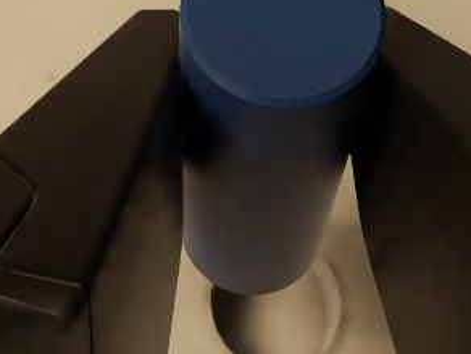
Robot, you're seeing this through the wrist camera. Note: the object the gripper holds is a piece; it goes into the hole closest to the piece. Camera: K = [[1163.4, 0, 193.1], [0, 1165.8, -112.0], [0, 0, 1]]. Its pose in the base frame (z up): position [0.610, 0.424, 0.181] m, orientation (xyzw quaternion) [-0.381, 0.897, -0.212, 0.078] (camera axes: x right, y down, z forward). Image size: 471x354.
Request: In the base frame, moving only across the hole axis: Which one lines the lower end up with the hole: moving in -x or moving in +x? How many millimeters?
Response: -x, 7 mm
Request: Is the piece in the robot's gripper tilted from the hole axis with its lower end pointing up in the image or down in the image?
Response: Down
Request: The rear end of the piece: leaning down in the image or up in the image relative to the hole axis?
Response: Up
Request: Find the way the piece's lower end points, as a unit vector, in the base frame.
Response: [-0.12, 0.10, -0.99]
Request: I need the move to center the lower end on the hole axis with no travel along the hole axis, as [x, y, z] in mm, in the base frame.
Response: [-7.1, 0.0, 0.0]
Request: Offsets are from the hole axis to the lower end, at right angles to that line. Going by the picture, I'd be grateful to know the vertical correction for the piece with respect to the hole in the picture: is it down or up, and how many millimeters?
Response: Down, 5 mm
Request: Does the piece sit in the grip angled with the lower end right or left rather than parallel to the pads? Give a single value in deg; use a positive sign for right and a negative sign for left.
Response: -0.5
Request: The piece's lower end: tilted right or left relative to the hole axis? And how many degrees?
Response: Right, 0.6°
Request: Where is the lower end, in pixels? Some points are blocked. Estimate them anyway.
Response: (251, 223)
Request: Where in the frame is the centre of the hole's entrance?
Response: (275, 301)
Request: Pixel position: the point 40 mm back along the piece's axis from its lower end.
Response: (275, 61)
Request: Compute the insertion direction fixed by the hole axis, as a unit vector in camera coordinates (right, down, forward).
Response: [-0.02, 0.44, 0.90]
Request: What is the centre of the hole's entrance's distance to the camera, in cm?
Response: 16.3 cm
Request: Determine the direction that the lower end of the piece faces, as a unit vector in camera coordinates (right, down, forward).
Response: [-0.01, 0.57, 0.82]
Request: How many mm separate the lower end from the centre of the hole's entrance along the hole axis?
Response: Hard to tell when looking along the axis: roughly 21 to 38 mm. A look from the side would help.
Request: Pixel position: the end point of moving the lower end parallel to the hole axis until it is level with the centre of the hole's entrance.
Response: (237, 261)
